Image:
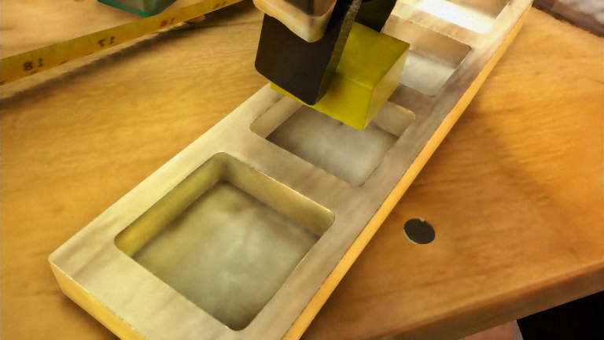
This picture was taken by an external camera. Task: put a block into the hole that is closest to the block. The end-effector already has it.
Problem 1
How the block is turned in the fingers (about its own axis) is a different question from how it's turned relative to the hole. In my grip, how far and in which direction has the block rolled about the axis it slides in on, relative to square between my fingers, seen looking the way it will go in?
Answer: 3° counterclockwise

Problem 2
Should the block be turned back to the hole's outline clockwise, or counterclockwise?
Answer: clockwise

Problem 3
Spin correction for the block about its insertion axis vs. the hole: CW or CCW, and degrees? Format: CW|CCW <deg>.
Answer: CW 3

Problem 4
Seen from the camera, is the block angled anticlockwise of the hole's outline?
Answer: Yes

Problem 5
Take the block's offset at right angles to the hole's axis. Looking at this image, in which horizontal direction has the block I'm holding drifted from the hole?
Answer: To the left.

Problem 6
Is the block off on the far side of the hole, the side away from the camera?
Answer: Yes

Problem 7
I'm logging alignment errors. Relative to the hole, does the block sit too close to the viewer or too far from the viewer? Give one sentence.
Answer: It sits too far from the viewer.

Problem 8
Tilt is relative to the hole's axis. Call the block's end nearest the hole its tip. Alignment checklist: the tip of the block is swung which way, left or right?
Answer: left

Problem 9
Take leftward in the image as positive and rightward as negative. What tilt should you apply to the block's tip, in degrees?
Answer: -2°

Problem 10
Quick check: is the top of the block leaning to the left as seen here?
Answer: No.
